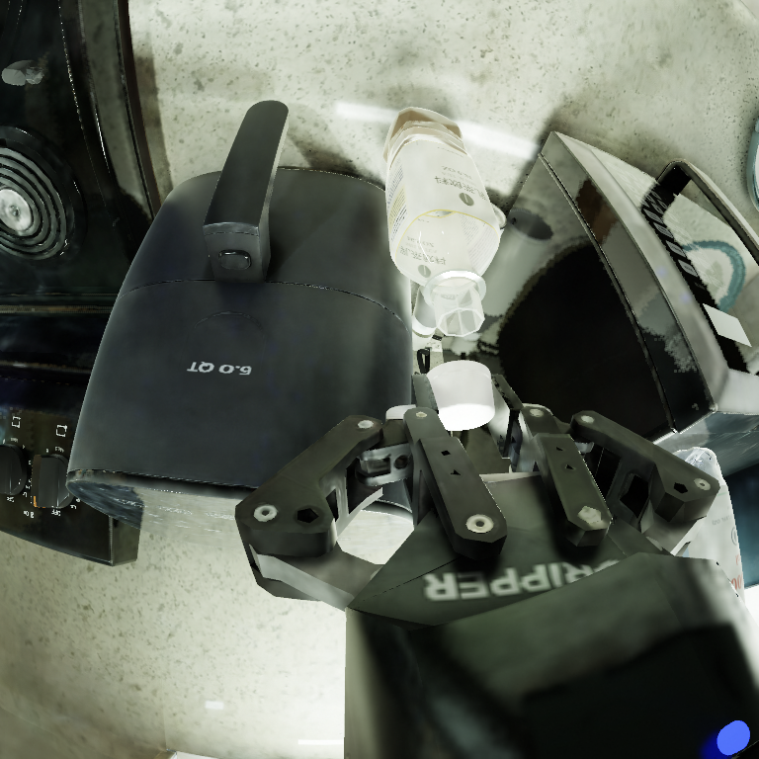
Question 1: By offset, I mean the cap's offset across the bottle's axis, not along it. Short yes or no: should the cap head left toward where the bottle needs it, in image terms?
No
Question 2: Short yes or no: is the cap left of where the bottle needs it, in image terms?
Yes
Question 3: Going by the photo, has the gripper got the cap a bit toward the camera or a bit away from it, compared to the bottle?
A bit toward the camera, 1.8 mm.
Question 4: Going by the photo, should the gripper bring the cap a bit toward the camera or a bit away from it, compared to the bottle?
A bit away from the camera, 1.8 mm.
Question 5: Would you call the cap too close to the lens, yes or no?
Yes
